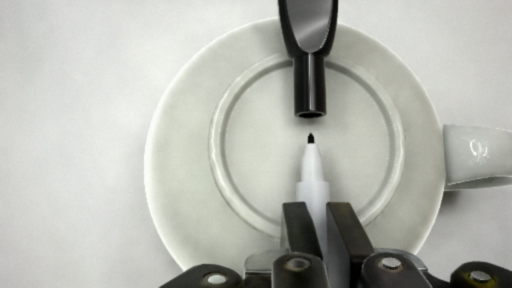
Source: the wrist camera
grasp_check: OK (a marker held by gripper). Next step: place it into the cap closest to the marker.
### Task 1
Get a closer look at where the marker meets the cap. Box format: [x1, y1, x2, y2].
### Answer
[250, 90, 380, 220]
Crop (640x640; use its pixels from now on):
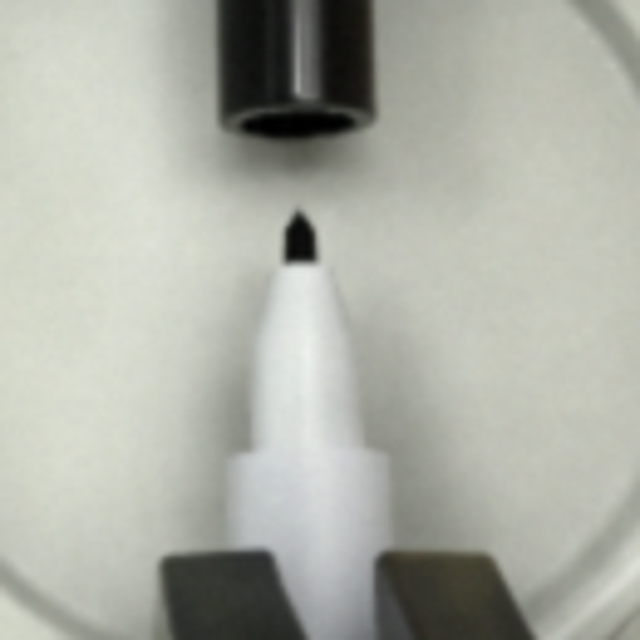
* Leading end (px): (298, 208)
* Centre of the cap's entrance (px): (297, 123)
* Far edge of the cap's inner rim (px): (297, 136)
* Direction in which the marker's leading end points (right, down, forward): [-0.01, -0.98, 0.20]
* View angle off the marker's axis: 78°
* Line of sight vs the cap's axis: 77°
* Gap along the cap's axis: 5.1 mm
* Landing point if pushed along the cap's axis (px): (296, 130)
